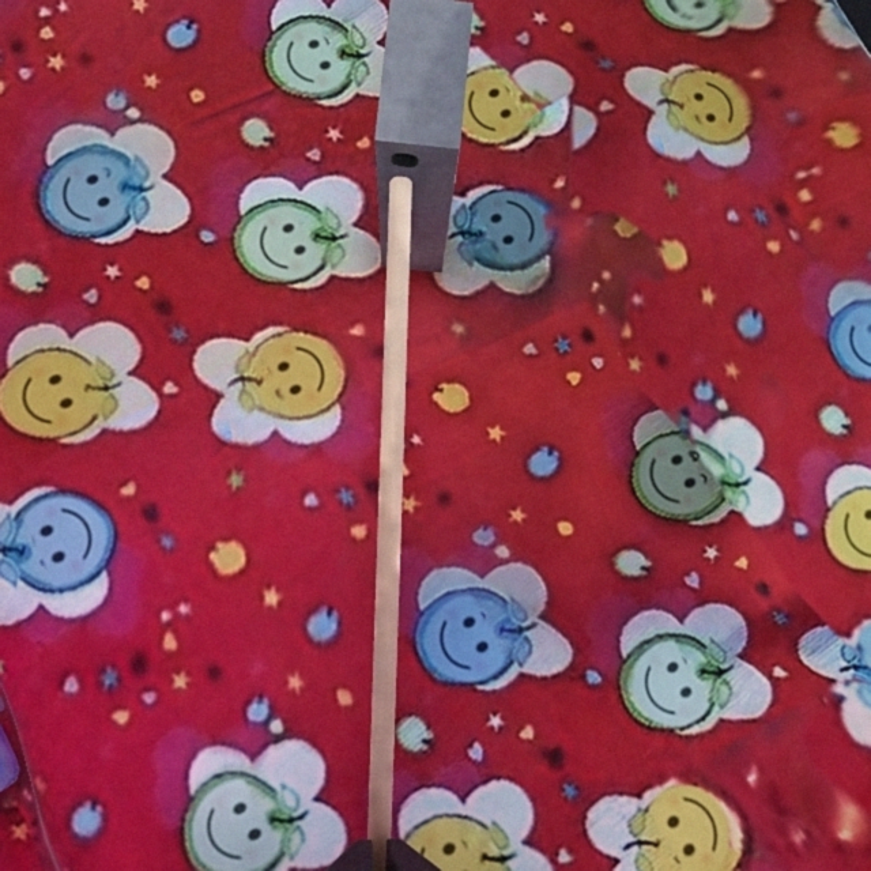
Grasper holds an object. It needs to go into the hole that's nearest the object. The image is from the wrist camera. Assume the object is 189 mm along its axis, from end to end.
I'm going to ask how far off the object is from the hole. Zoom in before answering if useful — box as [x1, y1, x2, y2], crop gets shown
[290, 110, 510, 330]
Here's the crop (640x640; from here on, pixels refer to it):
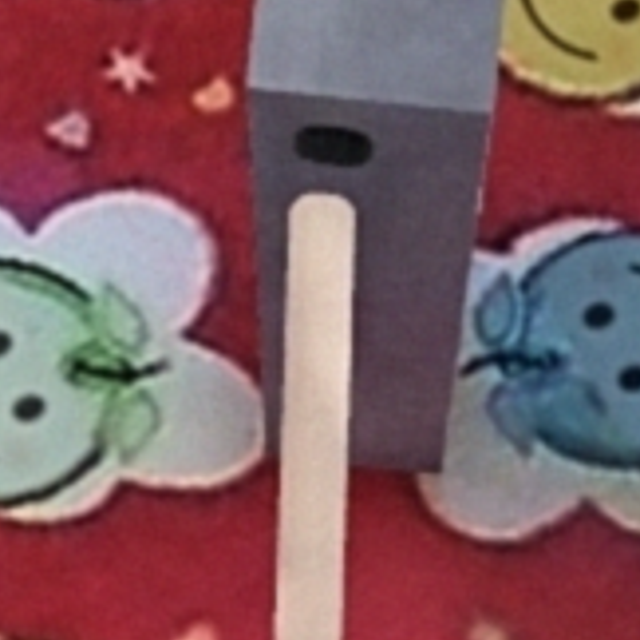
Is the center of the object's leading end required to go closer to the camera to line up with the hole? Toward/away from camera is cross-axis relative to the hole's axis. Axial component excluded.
No
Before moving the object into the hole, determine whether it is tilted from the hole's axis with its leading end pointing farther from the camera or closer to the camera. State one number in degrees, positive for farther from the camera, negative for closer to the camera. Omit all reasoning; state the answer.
0
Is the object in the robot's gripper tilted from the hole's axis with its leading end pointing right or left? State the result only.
Left
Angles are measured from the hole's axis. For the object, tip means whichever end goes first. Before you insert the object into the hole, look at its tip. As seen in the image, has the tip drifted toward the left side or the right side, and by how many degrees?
The left side, 4 degrees
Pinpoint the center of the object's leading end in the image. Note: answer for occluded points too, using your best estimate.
[322, 206]
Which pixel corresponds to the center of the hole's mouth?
[333, 146]
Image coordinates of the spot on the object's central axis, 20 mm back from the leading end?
[313, 468]
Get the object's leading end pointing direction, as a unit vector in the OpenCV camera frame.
[0.02, -0.98, 0.18]
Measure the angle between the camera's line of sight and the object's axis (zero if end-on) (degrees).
63
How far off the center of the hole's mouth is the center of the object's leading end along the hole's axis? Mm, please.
6.0 mm
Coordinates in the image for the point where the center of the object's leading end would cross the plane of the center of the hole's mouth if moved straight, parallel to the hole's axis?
[330, 130]
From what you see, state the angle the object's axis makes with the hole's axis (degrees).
4
